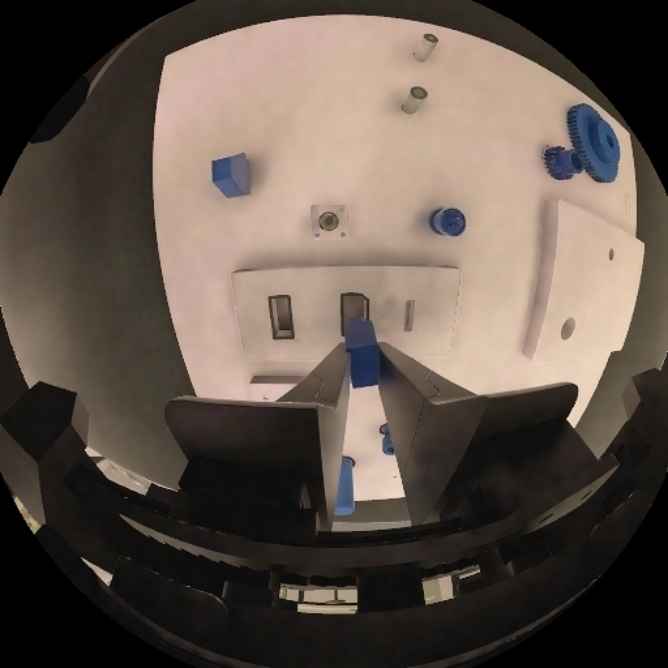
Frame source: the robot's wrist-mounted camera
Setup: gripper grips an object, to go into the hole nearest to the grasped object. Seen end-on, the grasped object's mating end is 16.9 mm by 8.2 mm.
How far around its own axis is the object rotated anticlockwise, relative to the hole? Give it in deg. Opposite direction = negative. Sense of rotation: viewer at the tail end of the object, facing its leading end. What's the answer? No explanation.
9
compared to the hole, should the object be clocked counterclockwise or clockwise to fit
clockwise
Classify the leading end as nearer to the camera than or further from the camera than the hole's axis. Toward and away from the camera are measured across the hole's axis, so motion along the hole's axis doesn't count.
further
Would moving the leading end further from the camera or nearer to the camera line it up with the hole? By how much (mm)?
nearer, 6.0 mm
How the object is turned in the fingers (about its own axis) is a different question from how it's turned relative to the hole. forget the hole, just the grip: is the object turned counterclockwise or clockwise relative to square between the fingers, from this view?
counterclockwise
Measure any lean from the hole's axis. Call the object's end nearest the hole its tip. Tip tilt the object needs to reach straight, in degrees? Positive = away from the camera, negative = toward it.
+9°
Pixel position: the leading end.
(359, 331)
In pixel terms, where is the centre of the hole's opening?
(355, 315)
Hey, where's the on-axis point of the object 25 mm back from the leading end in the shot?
(364, 366)
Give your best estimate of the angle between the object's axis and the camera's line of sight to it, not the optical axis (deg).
33 degrees
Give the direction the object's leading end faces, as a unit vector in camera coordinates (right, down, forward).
[0.00, -0.55, 0.84]
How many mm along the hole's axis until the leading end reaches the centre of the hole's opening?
7.2 mm
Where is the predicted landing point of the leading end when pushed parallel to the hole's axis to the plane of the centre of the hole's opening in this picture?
(358, 326)
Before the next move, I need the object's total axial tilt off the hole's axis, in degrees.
9 degrees
